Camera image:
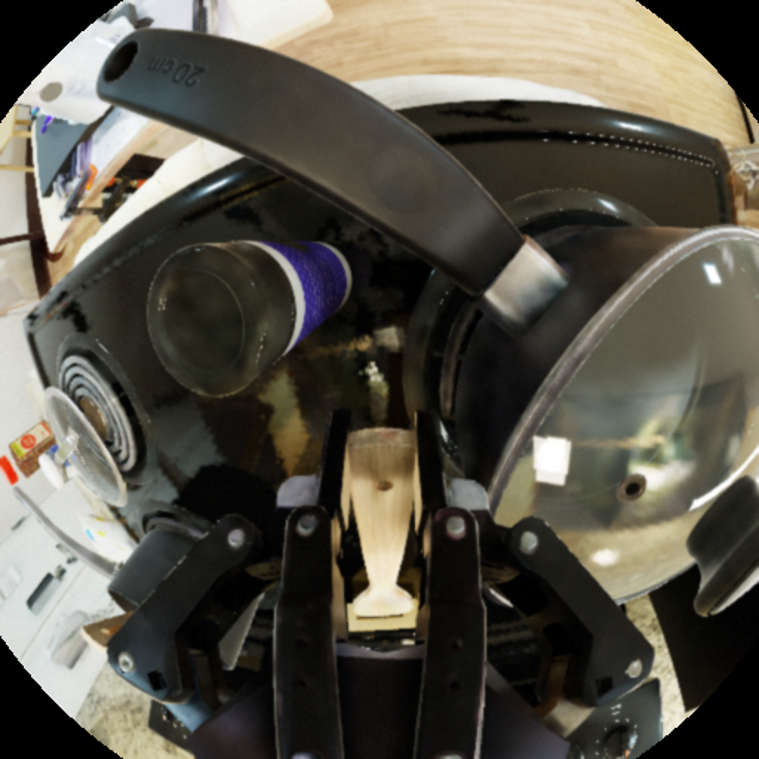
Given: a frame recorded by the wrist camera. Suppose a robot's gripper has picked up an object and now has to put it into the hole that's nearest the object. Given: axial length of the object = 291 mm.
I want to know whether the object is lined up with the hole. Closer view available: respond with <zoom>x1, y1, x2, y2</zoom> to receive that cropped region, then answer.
<zoom>270, 520, 450, 700</zoom>
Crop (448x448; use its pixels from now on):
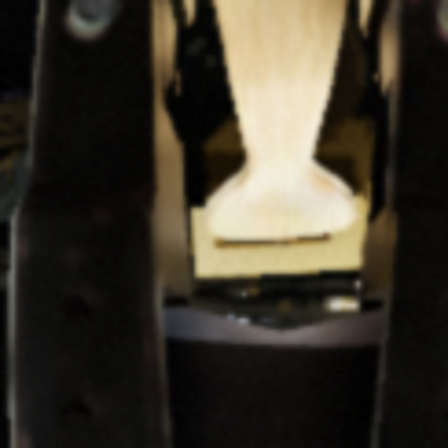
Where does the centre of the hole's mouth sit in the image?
(270, 234)
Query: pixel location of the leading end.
(281, 234)
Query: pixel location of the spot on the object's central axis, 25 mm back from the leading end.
(280, 223)
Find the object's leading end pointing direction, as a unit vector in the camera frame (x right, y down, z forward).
[0.01, 0.81, 0.59]
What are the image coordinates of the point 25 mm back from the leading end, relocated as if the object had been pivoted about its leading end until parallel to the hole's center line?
(267, 238)
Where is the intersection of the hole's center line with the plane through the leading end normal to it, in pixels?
(269, 235)
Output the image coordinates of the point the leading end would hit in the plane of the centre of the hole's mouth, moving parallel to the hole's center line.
(282, 233)
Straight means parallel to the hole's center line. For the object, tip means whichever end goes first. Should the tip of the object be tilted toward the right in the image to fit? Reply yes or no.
yes
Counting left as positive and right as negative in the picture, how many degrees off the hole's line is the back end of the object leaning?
-11.8°
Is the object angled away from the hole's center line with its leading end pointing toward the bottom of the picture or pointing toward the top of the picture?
down
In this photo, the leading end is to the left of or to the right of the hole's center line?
right
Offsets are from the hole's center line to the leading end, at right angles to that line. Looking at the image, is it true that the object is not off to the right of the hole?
No
